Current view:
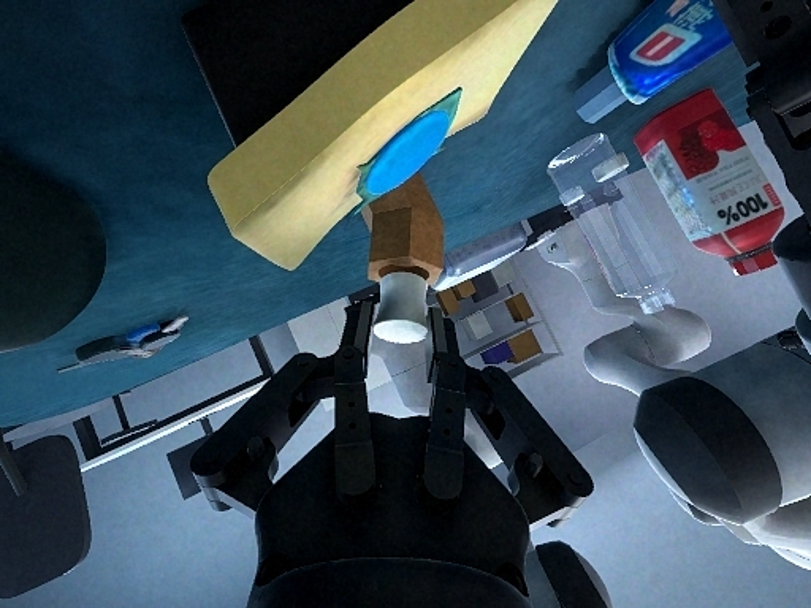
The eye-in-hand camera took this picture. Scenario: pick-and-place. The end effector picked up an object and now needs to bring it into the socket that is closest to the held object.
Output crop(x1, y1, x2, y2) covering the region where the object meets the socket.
crop(310, 220, 470, 380)
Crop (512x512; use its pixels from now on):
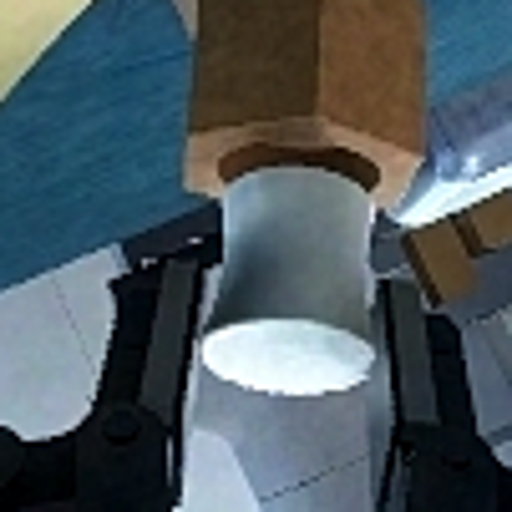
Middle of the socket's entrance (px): (298, 174)
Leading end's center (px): (298, 208)
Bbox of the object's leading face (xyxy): [222, 166, 374, 247]
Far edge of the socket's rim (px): (297, 205)
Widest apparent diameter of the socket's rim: 165 px
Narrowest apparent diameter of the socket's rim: 65 px
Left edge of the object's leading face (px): (222, 204)
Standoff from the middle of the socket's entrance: 9.1 mm
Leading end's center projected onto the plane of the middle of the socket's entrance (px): (300, 164)
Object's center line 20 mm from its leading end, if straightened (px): (292, 312)
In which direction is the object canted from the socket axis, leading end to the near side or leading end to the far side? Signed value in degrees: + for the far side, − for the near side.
10.4
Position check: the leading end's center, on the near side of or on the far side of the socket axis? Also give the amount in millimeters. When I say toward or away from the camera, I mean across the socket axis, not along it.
Hard to tell from this view: probably between 9.0 mm to the near side and 1.0 mm to the far side. A closer look or another angle would help.
